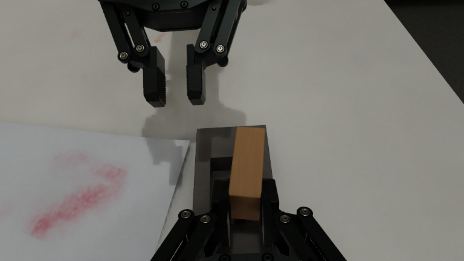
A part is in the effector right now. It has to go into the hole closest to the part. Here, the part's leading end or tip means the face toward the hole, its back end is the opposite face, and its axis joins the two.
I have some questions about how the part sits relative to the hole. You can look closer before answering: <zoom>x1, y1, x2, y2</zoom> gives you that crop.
<zoom>160, 101, 320, 261</zoom>
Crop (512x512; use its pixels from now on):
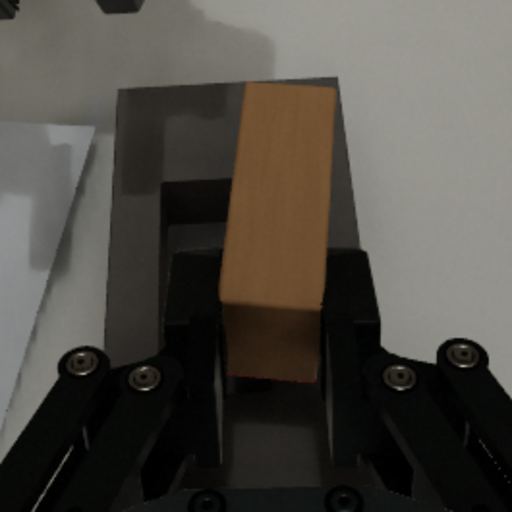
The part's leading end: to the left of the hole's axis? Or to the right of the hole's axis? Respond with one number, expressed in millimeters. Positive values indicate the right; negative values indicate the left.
13
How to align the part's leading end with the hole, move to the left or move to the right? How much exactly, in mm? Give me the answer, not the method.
left, 13 mm
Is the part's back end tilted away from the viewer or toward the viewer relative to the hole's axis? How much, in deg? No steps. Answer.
toward, 2 deg
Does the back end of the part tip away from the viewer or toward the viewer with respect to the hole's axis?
toward
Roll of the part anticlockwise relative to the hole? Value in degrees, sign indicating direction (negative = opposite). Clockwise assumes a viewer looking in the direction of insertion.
-8
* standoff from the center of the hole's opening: 13 mm
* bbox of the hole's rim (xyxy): [156, 176, 273, 397]
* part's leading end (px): (278, 268)
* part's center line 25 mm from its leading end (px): (280, 199)
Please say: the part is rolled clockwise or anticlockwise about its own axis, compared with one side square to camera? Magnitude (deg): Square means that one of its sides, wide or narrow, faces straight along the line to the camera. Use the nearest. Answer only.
clockwise, 3 deg
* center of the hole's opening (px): (212, 278)
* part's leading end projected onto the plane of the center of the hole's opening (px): (279, 302)
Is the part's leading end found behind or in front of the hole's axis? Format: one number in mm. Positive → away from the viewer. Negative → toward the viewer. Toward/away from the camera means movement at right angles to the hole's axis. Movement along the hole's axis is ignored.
-7
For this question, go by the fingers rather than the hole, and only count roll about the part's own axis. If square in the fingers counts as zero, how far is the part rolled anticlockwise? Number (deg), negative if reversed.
-6
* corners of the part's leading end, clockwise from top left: (246, 168), (328, 174), (316, 384), (222, 375)
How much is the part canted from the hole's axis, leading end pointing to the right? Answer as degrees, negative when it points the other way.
-1
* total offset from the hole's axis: 15 mm
